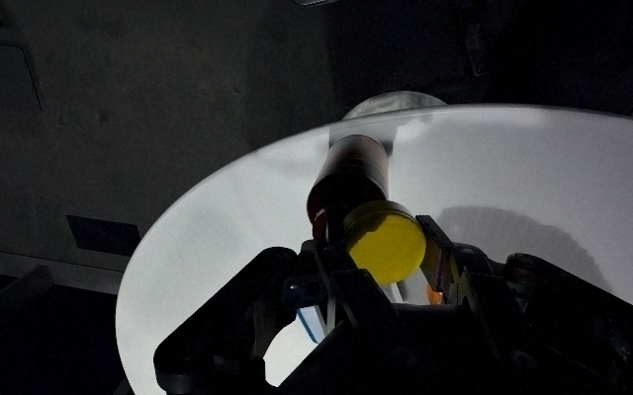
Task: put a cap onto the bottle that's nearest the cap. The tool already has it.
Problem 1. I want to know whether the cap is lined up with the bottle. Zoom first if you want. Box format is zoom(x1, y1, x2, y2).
zoom(250, 100, 490, 340)
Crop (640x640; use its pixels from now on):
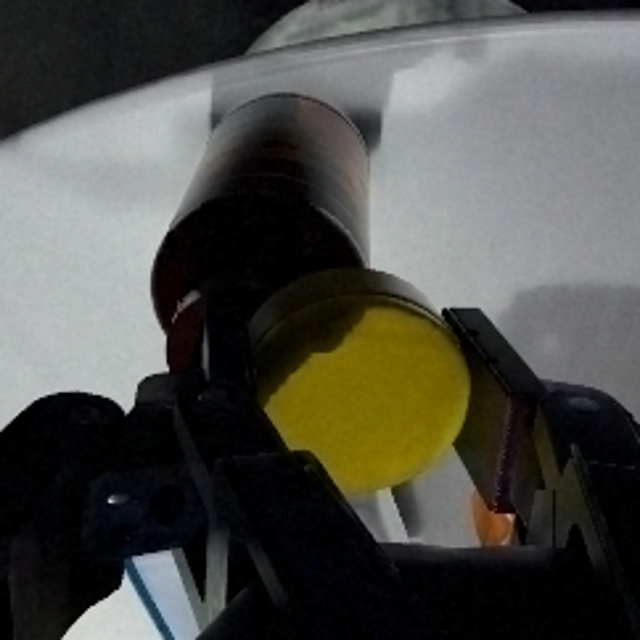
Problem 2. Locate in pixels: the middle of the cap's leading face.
(342, 362)
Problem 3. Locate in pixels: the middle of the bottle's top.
(244, 359)
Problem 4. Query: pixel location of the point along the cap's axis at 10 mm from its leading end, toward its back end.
(352, 391)
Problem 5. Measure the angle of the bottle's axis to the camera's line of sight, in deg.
35.1
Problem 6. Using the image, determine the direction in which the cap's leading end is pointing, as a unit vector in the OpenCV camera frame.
[0.00, -0.41, 0.91]
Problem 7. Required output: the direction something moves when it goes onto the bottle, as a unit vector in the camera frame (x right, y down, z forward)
[0.19, -0.46, 0.87]
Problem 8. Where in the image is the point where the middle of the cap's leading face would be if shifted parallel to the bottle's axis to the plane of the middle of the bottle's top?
(343, 346)
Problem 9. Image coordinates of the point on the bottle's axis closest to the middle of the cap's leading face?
(241, 374)
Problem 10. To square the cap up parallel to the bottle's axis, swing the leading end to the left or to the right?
right
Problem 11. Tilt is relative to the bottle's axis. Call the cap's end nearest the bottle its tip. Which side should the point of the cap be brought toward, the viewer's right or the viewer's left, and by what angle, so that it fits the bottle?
The viewer's right, 10.5°
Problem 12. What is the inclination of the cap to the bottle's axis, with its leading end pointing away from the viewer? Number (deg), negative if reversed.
4.2
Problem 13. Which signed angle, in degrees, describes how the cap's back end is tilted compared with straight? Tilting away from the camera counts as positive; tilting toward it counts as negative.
-4.2°
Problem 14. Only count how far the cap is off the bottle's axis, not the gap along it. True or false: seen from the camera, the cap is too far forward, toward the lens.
True
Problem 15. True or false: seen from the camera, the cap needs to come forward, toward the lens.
False
